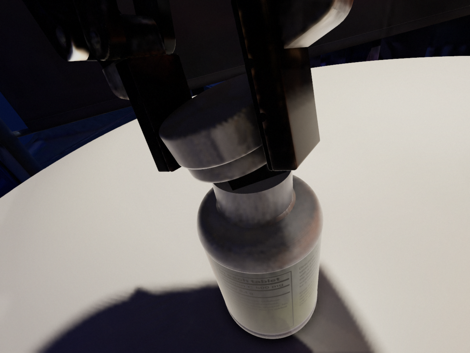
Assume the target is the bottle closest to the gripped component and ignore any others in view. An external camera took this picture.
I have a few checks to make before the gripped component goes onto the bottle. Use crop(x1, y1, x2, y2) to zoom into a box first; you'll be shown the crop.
crop(110, 40, 340, 270)
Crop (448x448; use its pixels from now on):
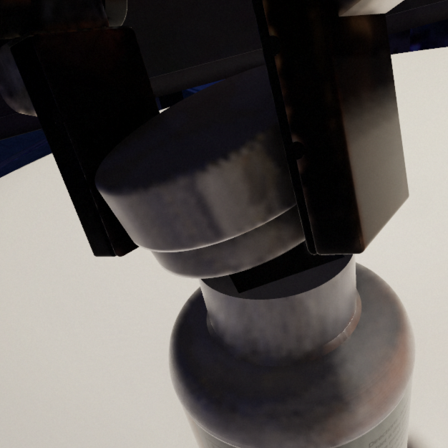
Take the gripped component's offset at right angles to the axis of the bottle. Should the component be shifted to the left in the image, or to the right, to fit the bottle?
It should be shifted to the right.
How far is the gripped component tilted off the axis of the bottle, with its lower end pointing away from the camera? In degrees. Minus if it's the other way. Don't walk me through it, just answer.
-1
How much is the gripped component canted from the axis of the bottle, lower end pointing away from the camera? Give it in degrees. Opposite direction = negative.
-1
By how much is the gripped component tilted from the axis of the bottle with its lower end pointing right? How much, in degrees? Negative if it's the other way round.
14
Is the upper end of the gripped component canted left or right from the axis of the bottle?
left
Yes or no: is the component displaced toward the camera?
Yes
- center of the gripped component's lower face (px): (248,207)
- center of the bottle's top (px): (272,246)
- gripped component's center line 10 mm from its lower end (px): (223,156)
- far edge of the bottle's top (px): (264,207)
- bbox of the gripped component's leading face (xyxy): [155, 151, 350, 278]
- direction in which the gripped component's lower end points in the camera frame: [0.40, 0.74, 0.54]
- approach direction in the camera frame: [0.17, 0.79, 0.58]
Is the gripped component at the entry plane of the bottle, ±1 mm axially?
no
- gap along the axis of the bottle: 12 mm
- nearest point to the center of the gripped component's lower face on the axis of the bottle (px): (263,190)
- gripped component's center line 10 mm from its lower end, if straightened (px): (238,152)
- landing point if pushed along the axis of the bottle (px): (258,263)
